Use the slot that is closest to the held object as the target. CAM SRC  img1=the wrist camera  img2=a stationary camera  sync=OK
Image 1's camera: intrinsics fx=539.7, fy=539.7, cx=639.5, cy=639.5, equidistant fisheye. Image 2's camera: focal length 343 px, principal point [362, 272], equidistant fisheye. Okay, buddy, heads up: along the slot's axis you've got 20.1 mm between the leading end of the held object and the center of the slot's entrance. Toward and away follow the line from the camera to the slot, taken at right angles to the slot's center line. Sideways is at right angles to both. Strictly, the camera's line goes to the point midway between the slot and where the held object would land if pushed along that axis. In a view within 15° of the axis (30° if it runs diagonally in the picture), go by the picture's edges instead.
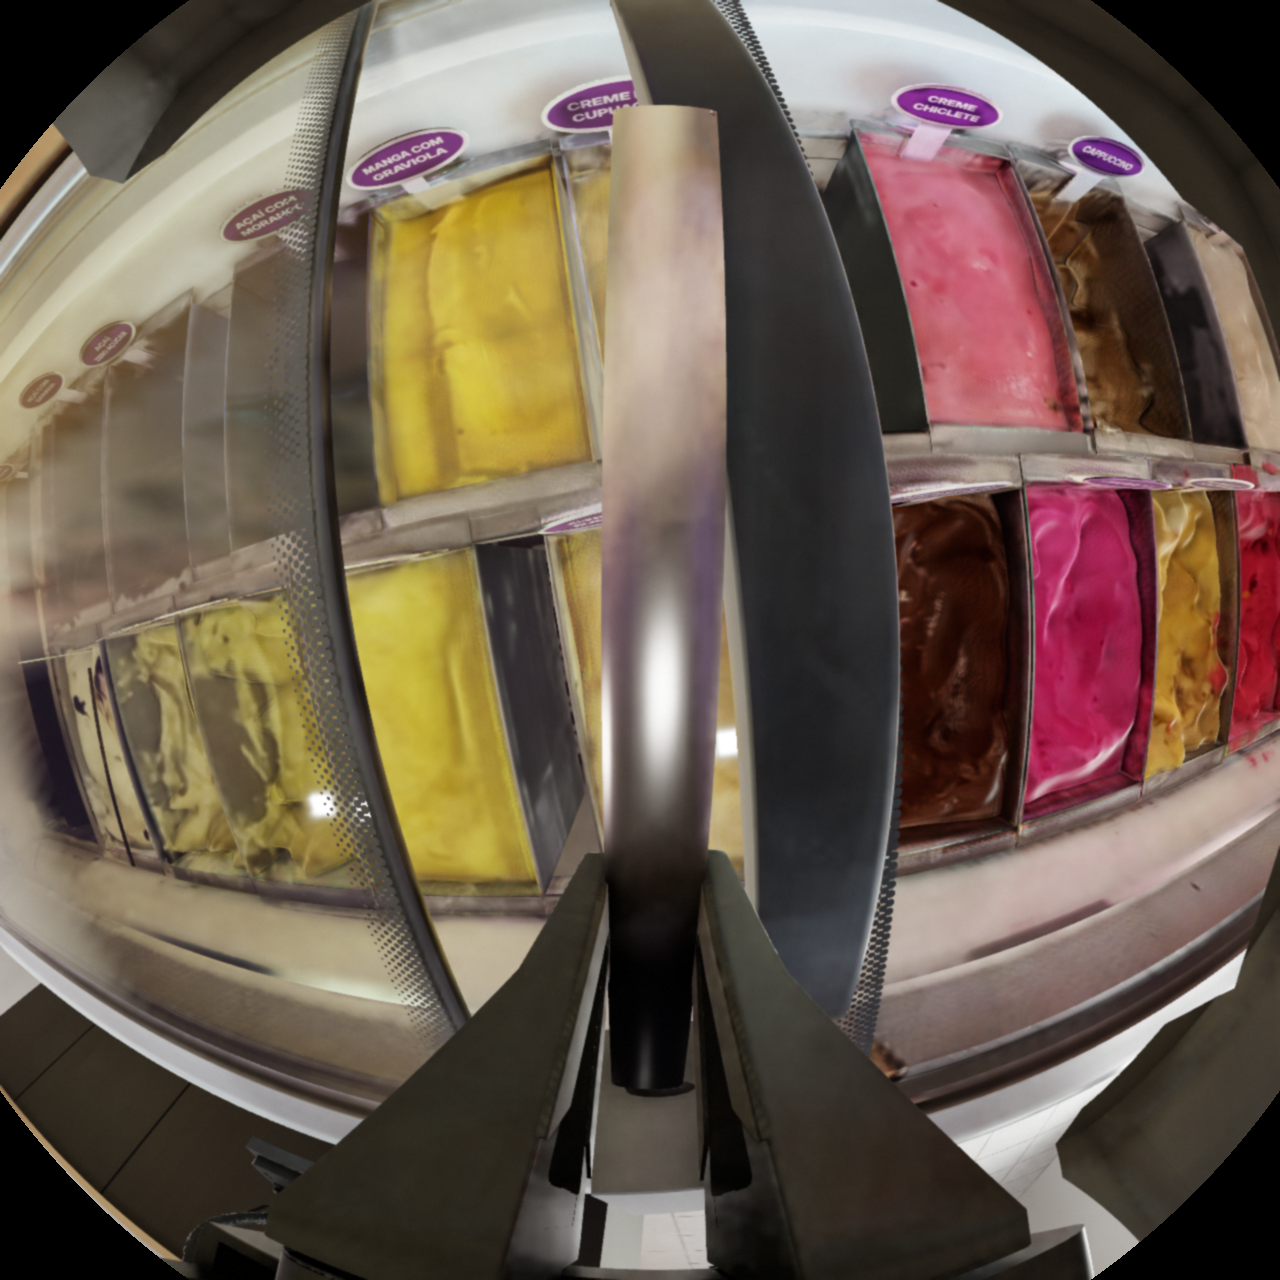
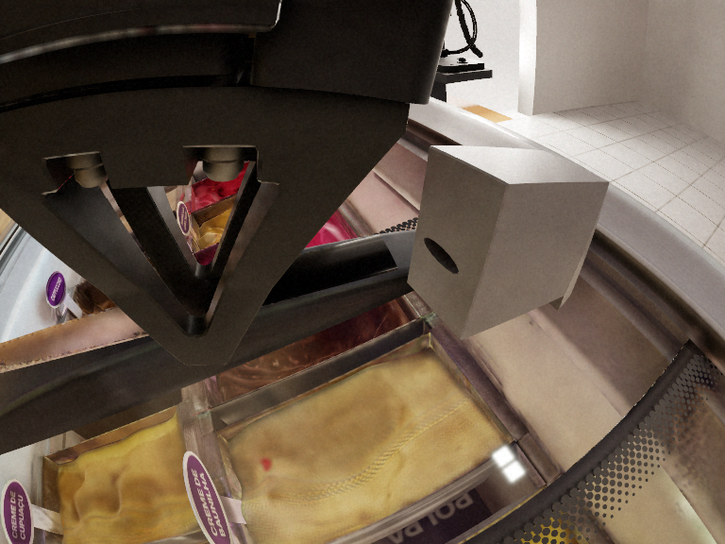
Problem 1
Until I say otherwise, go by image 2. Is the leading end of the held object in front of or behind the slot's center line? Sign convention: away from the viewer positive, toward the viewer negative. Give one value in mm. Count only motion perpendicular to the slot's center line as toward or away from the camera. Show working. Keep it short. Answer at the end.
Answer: Image 2: leading end at [387, 251], slot at [440, 254]
Image 1: leading end at [647, 1084], slot at [659, 1088]
Let g be the gap along the axis, d the offset away from image 2's camera, and s the offset downward in image 2
s ≈ -4.2 mm
In image 2 it looks 14.0 mm out along the axis: 0.8 g + 0.6 d + 0.01 s = 14.0
In image 1 it looks -2.1 mm across the axis (right is positive): 0.95 d - 0.3 s = -2.1
Solving: g = 20.2 mm, d = -3.5 mm
Answer: -3.5
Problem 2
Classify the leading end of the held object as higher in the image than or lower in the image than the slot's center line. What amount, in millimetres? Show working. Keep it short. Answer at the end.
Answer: Leading end at [387, 251], slot at [440, 254]
Gap along the axis ≈ 20.1 mm
Pushed straight in, it lands at [444, 240]
Its miss has a component of 13.6 px toward the top of the picture
Scale that way ≈ 3.23 px/mm
Offset = 13.6 / 3.23 = 4.2 mm
Answer: 4.2 mm higher
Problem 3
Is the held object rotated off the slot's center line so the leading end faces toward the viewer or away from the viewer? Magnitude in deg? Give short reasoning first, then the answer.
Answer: If it were straight, the held object would be seen about 62° from end-on
It's seen about 77° from end-on
Its tail end leans 77 - 62 = 15° away from the viewer, so its leading end points toward the viewer
Answer: 15° toward
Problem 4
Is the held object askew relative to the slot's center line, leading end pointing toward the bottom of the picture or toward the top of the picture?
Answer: up
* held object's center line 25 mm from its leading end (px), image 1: [649, 1025]
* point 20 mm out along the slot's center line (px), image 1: [647, 1064]
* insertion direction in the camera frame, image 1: [0.16, 0.90, 0.40]
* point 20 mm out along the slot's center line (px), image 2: [385, 266]
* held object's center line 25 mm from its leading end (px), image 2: [299, 274]
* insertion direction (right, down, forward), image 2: [0.90, -0.19, 0.39]
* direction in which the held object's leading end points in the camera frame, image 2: [0.96, -0.25, 0.14]
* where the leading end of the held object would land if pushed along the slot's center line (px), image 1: [659, 1106]
